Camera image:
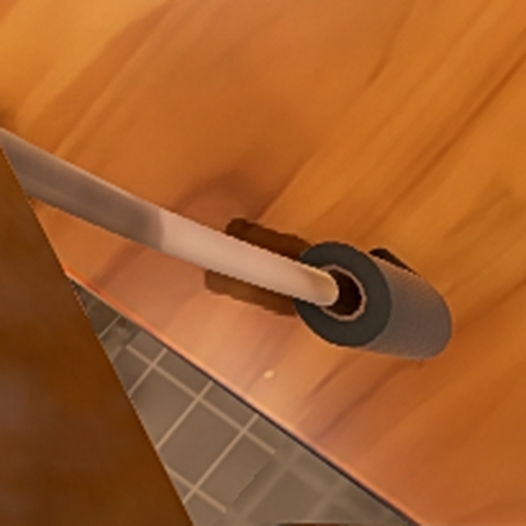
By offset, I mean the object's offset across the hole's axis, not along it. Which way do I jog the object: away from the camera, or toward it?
toward

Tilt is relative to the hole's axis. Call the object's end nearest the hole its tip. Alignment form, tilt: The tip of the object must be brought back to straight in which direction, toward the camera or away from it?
The tip must be brought back 4° away from the camera.
